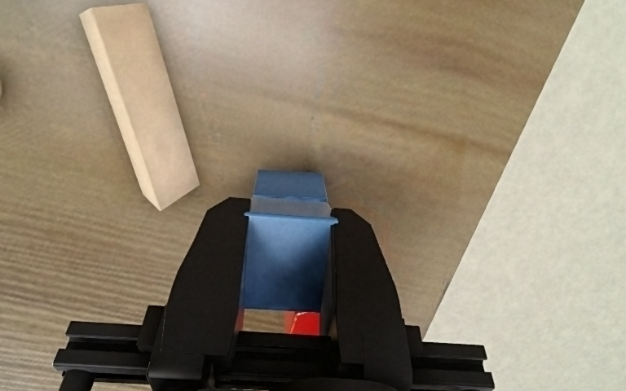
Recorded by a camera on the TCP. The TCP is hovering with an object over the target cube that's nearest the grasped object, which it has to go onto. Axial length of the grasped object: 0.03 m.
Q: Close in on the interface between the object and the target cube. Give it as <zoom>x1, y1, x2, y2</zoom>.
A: <zoom>190, 110, 430, 350</zoom>
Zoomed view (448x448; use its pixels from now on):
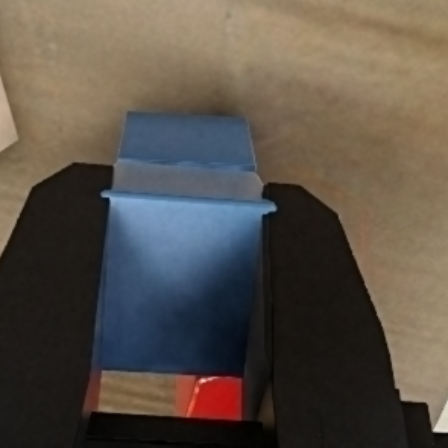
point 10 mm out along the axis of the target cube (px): (183, 248)
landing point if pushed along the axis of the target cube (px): (181, 196)
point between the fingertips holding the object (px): (185, 217)
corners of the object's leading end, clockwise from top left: (114, 160), (258, 171), (244, 315), (104, 306)
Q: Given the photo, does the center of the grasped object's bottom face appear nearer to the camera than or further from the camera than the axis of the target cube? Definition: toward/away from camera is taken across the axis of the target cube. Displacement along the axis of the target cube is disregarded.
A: nearer
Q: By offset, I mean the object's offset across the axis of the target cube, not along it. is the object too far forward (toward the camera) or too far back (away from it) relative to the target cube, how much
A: too far forward, 6.8 mm
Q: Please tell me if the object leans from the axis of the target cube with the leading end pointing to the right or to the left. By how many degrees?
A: 1° left
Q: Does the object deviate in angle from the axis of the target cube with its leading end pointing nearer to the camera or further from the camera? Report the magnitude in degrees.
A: 15° further
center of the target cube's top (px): (183, 225)
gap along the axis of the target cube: 18.3 mm
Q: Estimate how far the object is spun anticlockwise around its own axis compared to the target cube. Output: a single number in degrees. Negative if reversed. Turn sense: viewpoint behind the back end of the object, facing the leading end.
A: -2
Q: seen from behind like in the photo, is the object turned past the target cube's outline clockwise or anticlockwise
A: clockwise
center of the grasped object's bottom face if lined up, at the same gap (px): (183, 270)
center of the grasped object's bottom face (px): (180, 239)
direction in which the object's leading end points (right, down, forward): [-0.07, -0.15, 0.99]
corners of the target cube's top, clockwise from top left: (116, 157), (257, 164), (245, 287), (113, 282)
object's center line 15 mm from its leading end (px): (181, 261)
